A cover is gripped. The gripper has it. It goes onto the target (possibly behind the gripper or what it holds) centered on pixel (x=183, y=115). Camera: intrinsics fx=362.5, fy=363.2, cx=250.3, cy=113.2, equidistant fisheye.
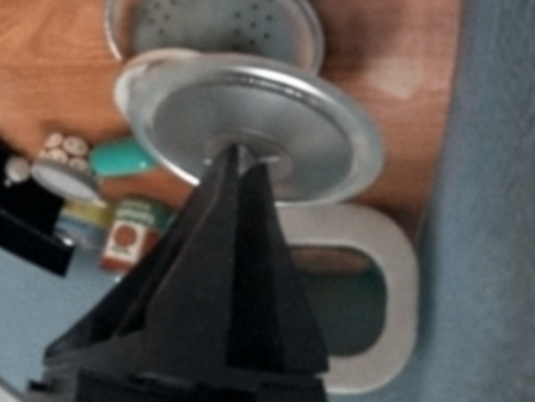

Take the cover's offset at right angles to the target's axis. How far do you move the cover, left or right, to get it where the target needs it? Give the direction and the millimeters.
29 mm left
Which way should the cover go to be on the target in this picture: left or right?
left
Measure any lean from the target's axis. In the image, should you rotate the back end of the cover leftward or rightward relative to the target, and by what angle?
Rightward, 2°
